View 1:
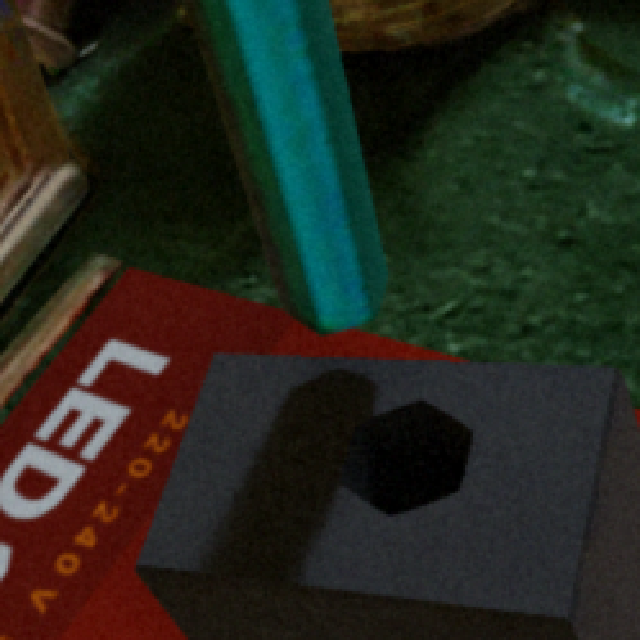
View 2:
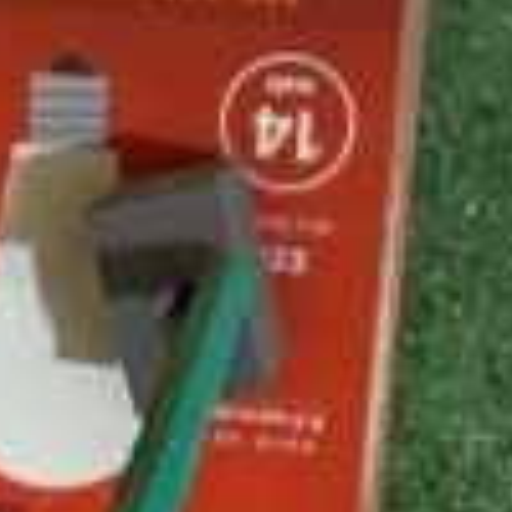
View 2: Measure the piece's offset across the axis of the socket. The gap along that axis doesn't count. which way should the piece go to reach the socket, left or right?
left
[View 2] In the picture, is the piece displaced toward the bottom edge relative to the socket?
No
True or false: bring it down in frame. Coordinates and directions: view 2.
True
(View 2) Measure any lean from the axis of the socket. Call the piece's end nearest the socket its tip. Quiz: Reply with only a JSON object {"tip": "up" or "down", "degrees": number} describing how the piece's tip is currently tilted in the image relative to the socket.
{"tip": "up", "degrees": 10}
